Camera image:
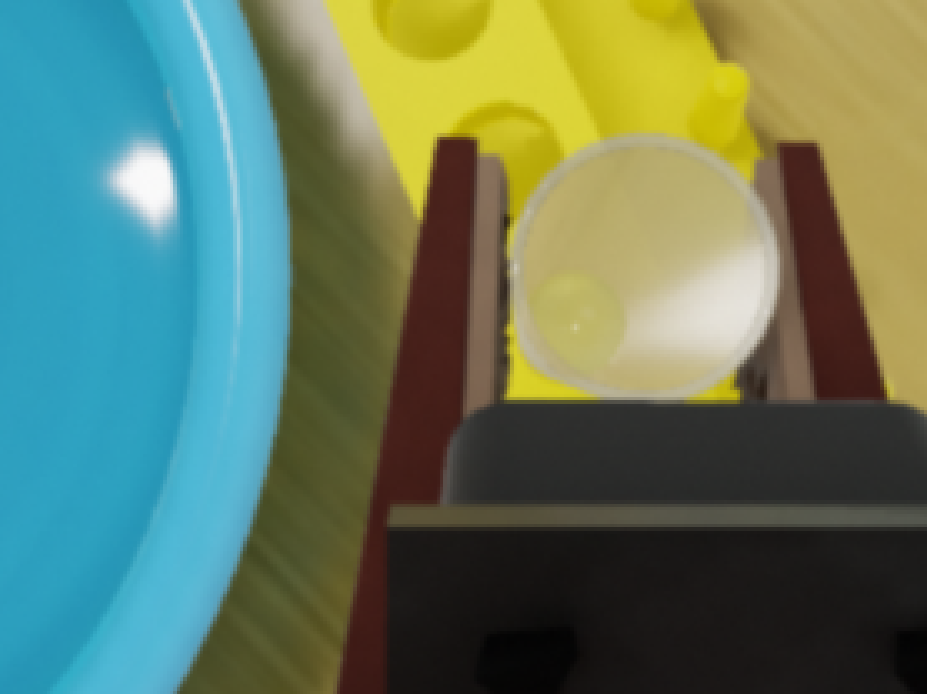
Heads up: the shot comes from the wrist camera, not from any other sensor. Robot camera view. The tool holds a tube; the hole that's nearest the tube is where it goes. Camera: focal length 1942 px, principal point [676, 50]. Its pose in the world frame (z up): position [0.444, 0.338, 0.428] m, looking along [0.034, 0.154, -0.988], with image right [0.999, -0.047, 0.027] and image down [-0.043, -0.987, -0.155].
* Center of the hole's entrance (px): [575, 325]
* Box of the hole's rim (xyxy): [513, 263, 636, 388]
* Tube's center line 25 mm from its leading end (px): [576, 322]
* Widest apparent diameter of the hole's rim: 125 px
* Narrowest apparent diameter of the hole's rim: 123 px
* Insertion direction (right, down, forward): [-0.03, 0.16, 0.99]
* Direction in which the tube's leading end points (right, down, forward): [-0.08, 0.16, 0.98]
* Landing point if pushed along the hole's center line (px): [573, 325]
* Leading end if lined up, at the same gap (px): [574, 325]
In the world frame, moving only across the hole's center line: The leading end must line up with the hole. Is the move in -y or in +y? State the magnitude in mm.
0.0 mm
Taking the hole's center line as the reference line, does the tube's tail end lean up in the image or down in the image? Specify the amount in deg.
0°
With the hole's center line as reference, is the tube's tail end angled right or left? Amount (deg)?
Right, 3°
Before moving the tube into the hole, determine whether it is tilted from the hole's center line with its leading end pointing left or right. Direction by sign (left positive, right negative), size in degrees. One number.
3
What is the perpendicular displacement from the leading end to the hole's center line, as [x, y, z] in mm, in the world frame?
[0.4, 0.0, 0.0]
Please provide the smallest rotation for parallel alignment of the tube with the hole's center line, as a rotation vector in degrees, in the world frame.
[0, -3, 0]
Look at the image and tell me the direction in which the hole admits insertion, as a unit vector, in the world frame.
[0.00, 0.00, -1.00]
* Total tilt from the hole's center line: 3°
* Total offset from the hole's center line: 0.4 mm
